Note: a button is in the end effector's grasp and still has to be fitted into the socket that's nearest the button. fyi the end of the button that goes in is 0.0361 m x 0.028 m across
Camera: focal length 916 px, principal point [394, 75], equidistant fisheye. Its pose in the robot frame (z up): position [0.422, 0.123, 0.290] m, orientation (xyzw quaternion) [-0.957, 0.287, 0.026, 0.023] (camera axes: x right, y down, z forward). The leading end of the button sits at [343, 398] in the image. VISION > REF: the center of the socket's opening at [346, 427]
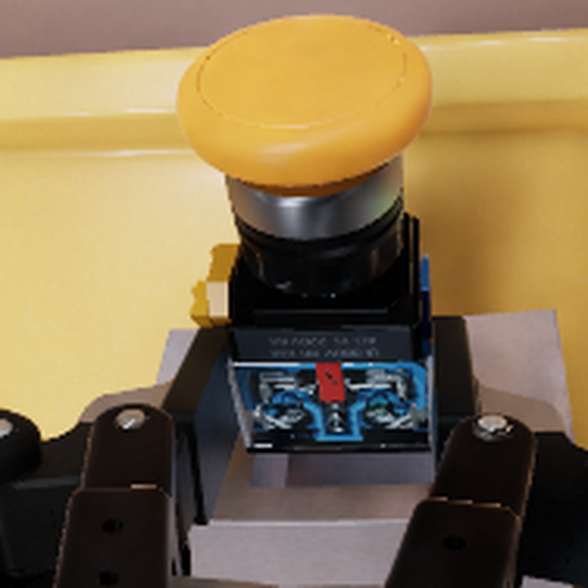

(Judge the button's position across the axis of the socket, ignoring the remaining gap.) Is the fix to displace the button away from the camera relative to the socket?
Yes

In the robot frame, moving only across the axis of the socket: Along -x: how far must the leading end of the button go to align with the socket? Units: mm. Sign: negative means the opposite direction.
+1

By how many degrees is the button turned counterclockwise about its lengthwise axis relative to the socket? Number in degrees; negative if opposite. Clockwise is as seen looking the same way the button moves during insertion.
+1

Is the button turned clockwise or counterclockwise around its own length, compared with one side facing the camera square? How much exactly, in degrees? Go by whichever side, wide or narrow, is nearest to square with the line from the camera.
9° clockwise

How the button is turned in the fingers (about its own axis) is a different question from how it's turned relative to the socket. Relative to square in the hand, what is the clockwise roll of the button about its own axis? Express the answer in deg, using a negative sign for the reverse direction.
-1

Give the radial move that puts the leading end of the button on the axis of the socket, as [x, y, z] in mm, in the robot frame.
[-0.7, 3.0, -3.4]

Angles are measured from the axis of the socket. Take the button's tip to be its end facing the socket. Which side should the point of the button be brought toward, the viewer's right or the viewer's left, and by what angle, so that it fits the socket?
The viewer's right, 4°

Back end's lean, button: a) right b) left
a

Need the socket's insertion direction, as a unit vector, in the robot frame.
[-0.38, -0.73, -0.56]

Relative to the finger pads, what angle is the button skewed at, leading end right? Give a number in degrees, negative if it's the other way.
+2

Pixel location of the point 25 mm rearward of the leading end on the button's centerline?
[332, 313]

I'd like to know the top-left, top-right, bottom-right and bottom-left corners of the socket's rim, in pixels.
[267, 375], [435, 368], [437, 482], [250, 487]

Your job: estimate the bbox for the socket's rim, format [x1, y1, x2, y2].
[250, 368, 437, 487]

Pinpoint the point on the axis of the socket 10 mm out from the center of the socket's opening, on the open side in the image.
[339, 399]

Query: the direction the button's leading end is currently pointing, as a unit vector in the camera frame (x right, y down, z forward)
[0.05, 0.85, 0.52]

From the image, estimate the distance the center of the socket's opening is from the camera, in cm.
20.2 cm

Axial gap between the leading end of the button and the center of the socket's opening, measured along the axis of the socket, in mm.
16 mm

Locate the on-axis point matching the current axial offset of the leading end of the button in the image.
[334, 383]
